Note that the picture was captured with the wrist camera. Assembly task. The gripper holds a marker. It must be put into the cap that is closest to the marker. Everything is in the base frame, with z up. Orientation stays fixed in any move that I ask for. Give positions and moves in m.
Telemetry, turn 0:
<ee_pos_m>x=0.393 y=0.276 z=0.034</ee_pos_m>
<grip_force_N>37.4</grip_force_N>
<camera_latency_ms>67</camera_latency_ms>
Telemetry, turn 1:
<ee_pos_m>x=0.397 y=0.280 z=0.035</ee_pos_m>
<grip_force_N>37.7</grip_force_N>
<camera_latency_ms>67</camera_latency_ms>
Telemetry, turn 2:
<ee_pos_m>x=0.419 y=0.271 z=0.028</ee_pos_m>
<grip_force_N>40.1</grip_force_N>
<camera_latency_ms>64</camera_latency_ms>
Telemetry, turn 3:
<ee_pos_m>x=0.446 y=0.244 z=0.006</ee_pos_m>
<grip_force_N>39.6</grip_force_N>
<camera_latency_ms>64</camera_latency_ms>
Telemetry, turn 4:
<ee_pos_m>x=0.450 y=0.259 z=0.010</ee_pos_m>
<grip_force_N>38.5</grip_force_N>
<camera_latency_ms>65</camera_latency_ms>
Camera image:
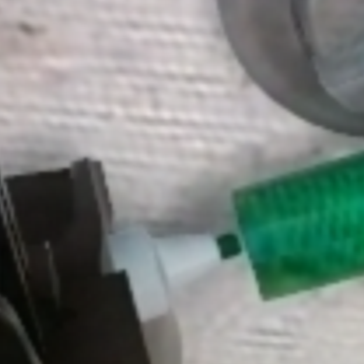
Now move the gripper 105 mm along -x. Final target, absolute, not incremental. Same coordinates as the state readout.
x=0.345 y=0.259 z=0.010
